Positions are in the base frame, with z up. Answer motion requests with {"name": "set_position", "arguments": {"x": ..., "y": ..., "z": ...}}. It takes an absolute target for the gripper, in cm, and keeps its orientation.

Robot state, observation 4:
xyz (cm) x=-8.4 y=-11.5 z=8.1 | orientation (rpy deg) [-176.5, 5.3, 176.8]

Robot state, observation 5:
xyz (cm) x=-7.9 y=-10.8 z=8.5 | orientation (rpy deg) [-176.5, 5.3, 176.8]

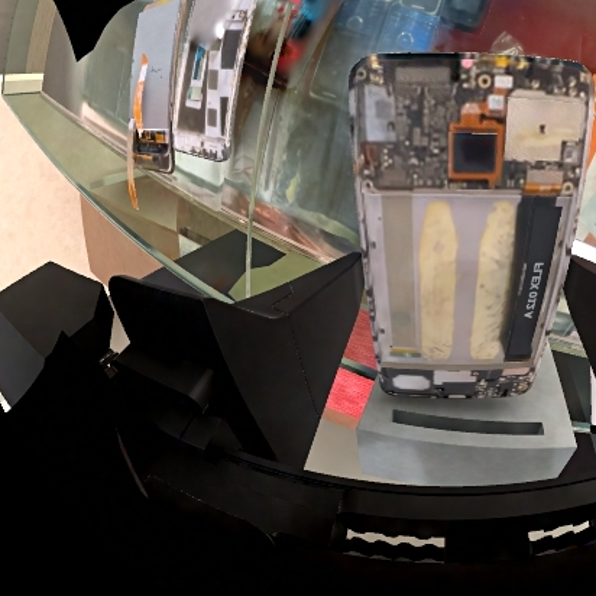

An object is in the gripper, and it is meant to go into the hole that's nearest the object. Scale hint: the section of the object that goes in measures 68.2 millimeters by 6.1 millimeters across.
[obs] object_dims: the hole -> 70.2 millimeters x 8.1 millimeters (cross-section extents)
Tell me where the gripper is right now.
x=-7.9 y=-10.8 z=8.5

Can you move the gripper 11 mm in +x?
{"name": "set_position", "arguments": {"x": -6.8, "y": -10.8, "z": 8.5}}

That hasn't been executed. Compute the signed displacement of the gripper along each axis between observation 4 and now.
x=0.5 y=0.7 z=0.4
